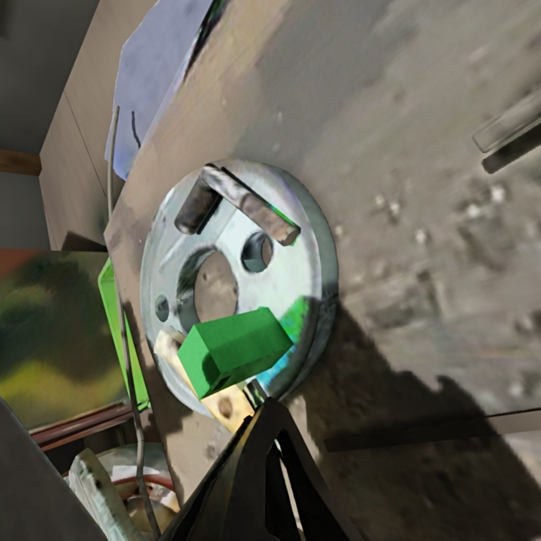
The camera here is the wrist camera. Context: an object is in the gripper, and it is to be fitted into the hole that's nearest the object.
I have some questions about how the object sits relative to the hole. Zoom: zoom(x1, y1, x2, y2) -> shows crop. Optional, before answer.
zoom(200, 340, 320, 460)
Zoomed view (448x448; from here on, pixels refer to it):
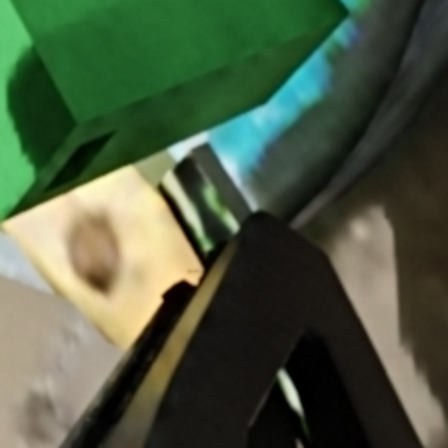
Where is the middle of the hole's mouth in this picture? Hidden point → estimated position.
(78, 162)
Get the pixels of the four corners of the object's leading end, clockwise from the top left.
(187, 149), (209, 139), (175, 176), (154, 186)
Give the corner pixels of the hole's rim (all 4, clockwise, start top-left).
(79, 145), (118, 128), (77, 178), (39, 195)
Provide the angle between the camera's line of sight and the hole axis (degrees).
76
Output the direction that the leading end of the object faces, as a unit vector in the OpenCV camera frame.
[-0.55, -0.72, 0.43]
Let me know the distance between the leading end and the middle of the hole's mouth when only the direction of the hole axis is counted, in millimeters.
4
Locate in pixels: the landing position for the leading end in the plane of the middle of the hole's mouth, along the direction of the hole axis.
(163, 132)
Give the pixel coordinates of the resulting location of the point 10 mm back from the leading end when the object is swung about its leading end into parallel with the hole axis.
(223, 233)
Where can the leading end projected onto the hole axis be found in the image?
(96, 196)
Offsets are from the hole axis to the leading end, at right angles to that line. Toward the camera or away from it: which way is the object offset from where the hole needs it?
Away
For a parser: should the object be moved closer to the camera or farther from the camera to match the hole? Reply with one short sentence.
It should be moved closer to the camera.
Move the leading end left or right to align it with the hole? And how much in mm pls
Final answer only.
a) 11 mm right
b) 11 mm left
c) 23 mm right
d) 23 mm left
b
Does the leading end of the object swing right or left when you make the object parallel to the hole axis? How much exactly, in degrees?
0°
